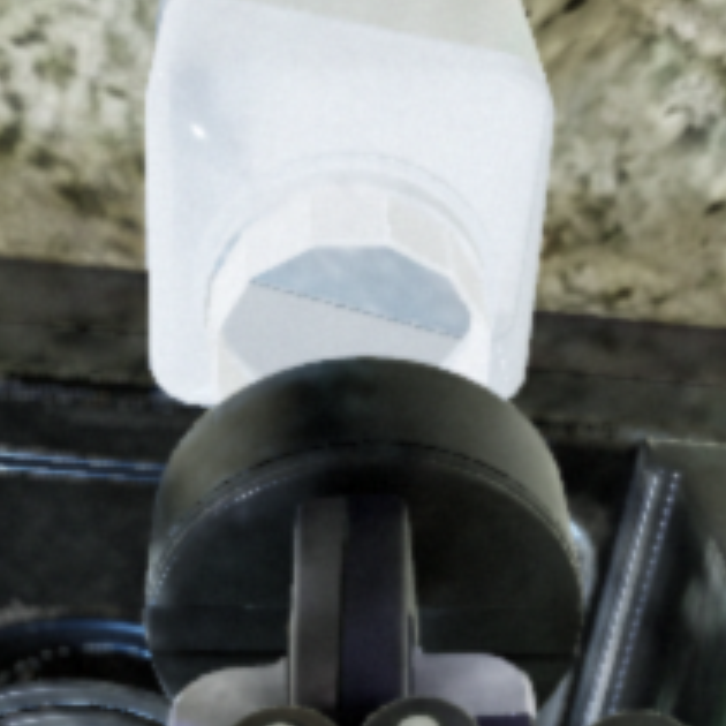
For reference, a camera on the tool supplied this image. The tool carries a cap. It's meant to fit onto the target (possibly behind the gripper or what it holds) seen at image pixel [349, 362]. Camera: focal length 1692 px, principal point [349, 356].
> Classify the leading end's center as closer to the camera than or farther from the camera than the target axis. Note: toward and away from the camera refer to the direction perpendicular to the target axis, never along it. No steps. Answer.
Closer

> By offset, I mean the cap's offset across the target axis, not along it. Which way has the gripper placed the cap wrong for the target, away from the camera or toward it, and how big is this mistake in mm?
Toward the camera, 14.5 mm.

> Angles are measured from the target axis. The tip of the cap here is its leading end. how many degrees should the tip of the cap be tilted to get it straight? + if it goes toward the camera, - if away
-4°

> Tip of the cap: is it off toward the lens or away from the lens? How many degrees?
Toward the lens, 4°
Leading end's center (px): [359, 521]
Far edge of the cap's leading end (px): [366, 666]
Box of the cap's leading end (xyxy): [153, 352, 561, 667]
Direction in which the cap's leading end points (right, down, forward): [-0.04, -0.58, 0.82]
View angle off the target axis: 32 deg
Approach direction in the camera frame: [-0.03, -0.53, 0.85]
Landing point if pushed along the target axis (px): [347, 289]
